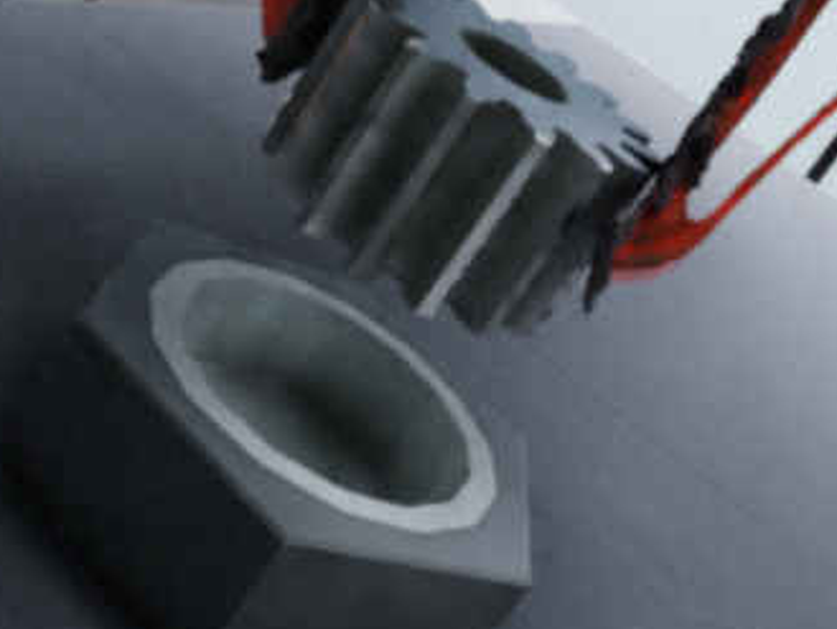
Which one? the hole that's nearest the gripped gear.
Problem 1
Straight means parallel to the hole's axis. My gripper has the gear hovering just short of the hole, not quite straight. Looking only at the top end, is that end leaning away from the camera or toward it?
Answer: Toward the camera.

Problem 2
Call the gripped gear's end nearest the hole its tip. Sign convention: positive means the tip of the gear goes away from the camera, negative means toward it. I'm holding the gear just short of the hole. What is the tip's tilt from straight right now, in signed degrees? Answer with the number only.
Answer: 4

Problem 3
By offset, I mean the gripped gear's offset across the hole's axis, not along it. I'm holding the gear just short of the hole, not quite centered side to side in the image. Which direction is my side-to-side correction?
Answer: Rightward.

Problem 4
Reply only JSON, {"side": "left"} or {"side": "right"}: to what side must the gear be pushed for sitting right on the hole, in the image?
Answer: {"side": "right"}

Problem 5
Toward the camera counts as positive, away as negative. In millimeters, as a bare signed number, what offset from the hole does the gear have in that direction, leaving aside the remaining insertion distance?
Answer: -3.3

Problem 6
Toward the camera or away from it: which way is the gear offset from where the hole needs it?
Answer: Away

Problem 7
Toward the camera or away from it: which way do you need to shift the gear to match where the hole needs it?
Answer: Toward
